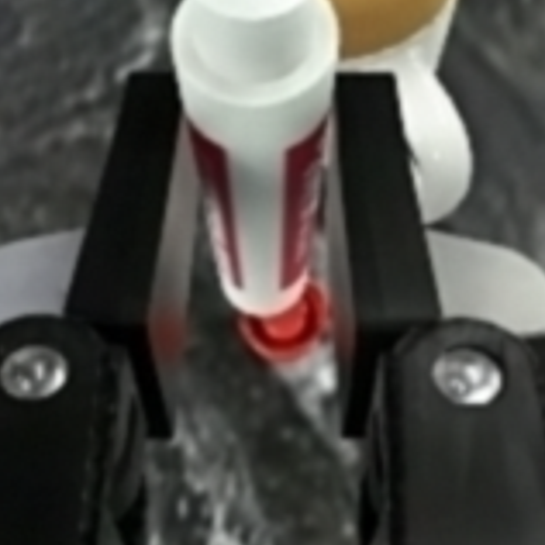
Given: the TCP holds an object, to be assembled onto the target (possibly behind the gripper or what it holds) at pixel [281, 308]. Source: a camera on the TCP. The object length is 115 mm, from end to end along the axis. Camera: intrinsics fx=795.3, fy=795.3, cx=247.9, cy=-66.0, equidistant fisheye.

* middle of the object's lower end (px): (263, 276)
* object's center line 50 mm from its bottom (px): (260, 187)
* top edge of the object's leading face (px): (263, 238)
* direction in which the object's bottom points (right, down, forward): [0.03, 0.64, 0.77]
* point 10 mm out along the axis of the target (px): (280, 299)
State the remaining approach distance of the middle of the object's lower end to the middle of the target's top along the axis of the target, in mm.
Can't tell exactly from nearly end-on: about 0 to 8 mm. A look from the side would settle it.
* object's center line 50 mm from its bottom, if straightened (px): (248, 204)
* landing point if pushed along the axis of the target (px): (264, 279)
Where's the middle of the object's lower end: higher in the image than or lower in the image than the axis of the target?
higher
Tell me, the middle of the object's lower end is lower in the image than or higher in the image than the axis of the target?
higher
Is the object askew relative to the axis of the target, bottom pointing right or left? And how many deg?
left, 2.0°
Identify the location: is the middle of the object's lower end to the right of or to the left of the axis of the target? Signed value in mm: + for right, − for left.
-3.5
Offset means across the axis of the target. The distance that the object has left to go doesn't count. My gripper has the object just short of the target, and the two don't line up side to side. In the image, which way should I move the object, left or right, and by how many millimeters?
Right, 3.5 mm
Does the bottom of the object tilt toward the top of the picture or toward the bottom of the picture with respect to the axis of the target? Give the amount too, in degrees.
down, 2.9°
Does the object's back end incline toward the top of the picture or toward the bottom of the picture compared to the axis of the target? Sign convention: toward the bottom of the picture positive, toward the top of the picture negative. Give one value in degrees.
-2.9
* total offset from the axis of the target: 7.2 mm
